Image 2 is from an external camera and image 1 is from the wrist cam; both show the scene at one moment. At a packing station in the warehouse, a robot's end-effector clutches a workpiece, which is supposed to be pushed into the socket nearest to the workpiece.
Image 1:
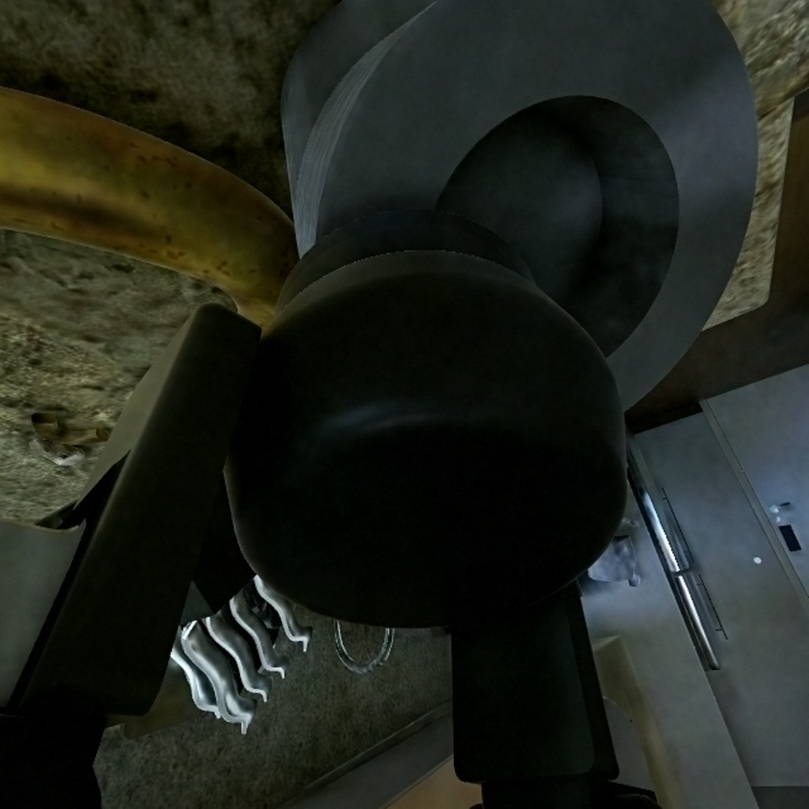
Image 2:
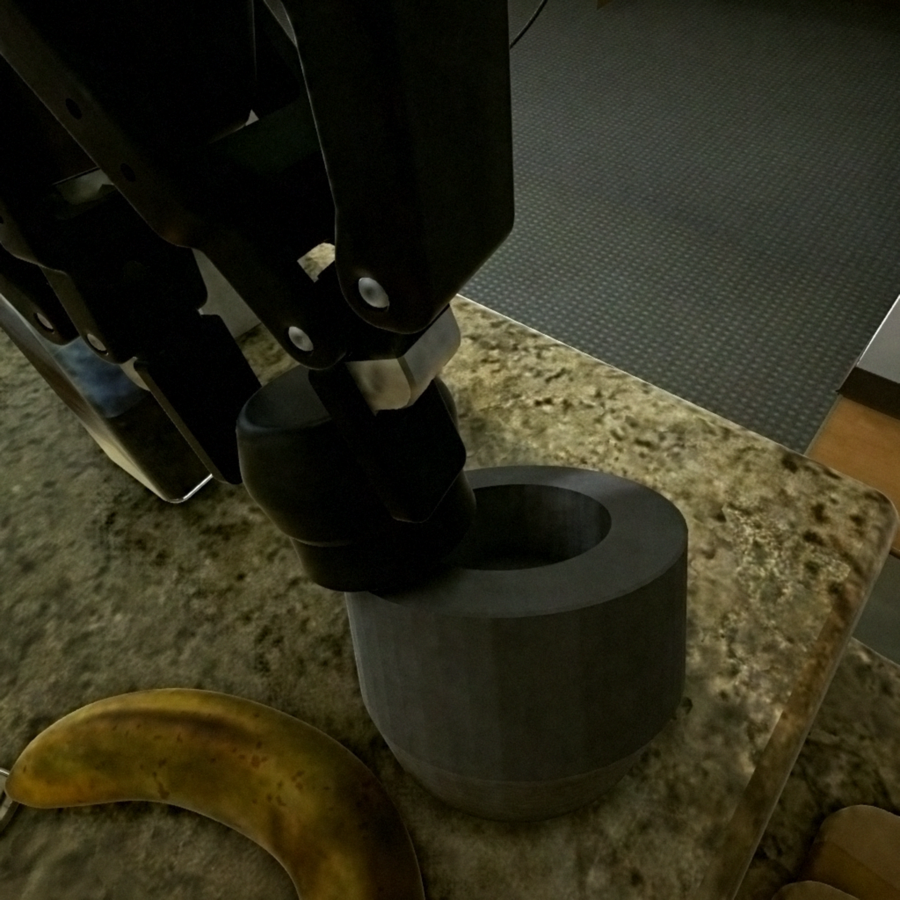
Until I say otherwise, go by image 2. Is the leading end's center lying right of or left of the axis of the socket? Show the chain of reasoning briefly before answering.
Leading end at (387, 525), socket at (507, 520)
Gap along the axis ≈ 7.6 mm
Pushed straight in, it lands at (391, 551)
Its miss has a component of 118.3 px left
Scale that way ≈ 3.67 px/mm
Offset = 118.3 / 3.67 = 32.2 mm
Answer: left
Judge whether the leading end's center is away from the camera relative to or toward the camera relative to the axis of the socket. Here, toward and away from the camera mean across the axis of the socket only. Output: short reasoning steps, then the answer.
Image 2: leading end at (387, 525), socket at (507, 520)
Image 1: leading end at (409, 342), socket at (555, 264)
Let g be the gap along the axis, d the offset away from image 2's camera, and s the offset to the right in image 2
s ≈ -32.2 mm
In image 2 it looks 0.9 mm out along the axis: 0.91 g + 0.41 d + 0.04 s = 0.9
In image 1 it looks 21.7 mm across the axis (down is positive): -0.94 d - 0.33 s = 21.7
Solving: g = 7.7 mm, d = -11.8 mm
Answer: toward
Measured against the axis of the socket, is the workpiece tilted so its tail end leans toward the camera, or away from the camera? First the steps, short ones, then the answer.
Leading end at (387, 525)
10 mm back along its center line: (374, 494)
If it were straight, that would be at (383, 489)
The difference has a component of 3.1 px toward the camera
At about 1.45 px/mm, that's 3.1 / 1.45 = 2.1 mm
Its tail end leans asin(2.1 / 10) = 12° that way, so its leading end points away from the camera
Answer: toward
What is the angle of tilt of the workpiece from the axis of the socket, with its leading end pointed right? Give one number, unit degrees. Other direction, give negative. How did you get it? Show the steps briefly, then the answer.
Leading end at (387, 525)
10 mm back along its center line: (374, 494)
If it were straight, that would be at (383, 489)
The difference has a component of 7.8 px left
At about 3.95 px/mm, that's 7.8 / 3.95 = 2.0 mm
Its tail end leans asin(2.0 / 10) = 12° that way, so its leading end points right
Answer: 12
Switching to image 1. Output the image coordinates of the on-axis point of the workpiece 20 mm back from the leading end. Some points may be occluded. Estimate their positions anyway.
(418, 418)
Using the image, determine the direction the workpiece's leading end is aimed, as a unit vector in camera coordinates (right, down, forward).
[-0.06, -0.66, 0.75]
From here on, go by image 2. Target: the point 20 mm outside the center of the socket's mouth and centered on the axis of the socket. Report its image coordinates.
(502, 453)
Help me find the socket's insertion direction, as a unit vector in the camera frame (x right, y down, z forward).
[0.10, 0.95, 0.30]
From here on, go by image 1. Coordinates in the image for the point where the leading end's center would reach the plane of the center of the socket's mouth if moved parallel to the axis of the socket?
(398, 328)
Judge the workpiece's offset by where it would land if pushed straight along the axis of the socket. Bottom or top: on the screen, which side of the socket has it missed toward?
bottom
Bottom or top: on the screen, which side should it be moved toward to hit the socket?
top
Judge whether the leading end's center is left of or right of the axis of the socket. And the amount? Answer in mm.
32.8 mm left
